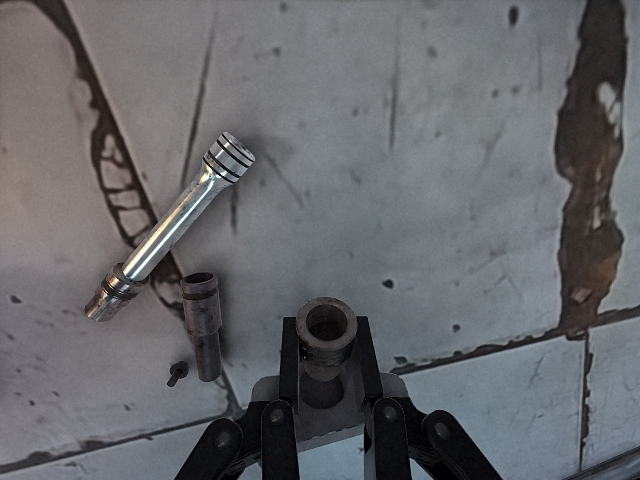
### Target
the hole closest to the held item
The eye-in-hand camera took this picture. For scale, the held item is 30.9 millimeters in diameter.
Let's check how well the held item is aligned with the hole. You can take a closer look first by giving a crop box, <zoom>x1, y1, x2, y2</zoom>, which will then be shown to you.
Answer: <zoom>260, 290, 400, 430</zoom>
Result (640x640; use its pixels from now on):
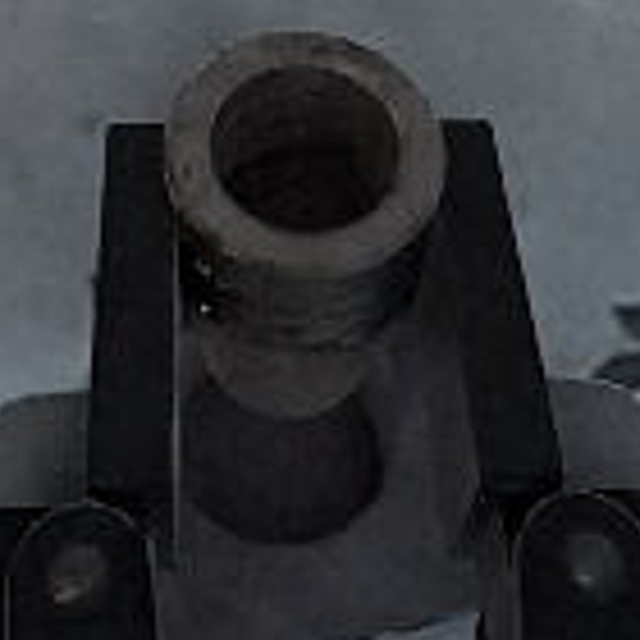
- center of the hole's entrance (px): [281, 403]
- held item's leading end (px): [287, 328]
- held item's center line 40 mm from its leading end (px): [303, 152]
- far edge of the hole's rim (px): [294, 282]
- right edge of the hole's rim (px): [402, 422]
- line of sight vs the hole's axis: 18 deg
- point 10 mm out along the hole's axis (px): [284, 375]
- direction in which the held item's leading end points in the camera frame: [-0.04, 0.79, 0.62]
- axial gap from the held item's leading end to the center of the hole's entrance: 6.0 mm
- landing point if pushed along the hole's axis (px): [285, 346]
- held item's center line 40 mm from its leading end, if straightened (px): [303, 182]
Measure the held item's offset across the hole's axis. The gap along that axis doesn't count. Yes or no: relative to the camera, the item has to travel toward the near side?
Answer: Yes
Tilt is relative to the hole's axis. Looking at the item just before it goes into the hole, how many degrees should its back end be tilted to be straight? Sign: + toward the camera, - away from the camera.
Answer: +5°
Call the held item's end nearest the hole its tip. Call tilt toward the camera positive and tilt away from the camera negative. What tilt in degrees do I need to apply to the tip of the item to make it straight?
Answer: -5°
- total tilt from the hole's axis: 5 deg
